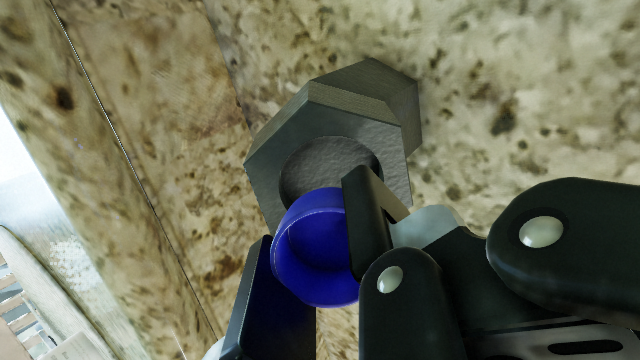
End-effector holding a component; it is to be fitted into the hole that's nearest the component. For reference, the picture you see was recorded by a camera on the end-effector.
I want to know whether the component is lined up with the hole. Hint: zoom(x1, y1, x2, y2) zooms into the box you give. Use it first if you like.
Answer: zoom(220, 100, 430, 310)
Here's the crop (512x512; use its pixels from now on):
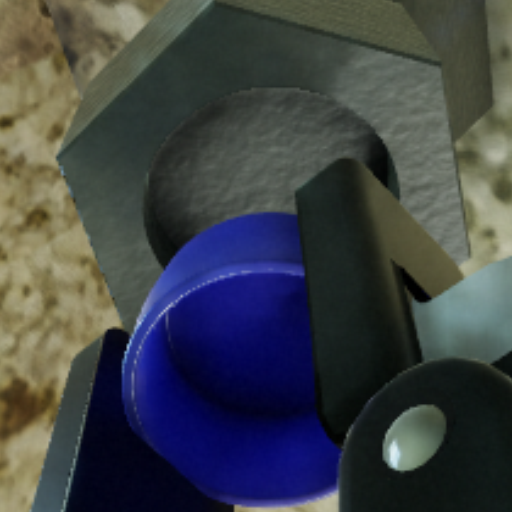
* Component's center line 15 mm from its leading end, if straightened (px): [277, 403]
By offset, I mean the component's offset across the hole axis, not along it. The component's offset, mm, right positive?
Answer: -1.1 mm
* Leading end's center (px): [271, 316]
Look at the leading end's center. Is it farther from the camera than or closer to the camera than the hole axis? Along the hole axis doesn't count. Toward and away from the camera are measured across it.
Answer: Farther
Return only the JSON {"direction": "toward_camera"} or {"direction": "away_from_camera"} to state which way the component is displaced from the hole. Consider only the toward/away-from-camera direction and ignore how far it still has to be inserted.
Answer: {"direction": "away_from_camera"}
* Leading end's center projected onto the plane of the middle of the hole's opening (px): [265, 234]
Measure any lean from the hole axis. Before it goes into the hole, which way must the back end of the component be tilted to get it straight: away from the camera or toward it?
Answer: The back end must be tilted 4° away from the camera.
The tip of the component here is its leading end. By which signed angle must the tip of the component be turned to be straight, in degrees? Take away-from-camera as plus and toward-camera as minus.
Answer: -4°
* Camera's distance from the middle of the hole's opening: 11.3 cm
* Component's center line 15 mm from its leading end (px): [269, 395]
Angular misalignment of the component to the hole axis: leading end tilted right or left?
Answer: Right
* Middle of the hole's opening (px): [271, 211]
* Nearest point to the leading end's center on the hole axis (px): [278, 290]
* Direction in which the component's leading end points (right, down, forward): [0.05, -0.40, 0.92]
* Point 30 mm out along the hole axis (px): [283, 349]
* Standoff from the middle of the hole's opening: 19.1 mm
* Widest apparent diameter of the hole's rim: 258 px
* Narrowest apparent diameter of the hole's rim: 230 px
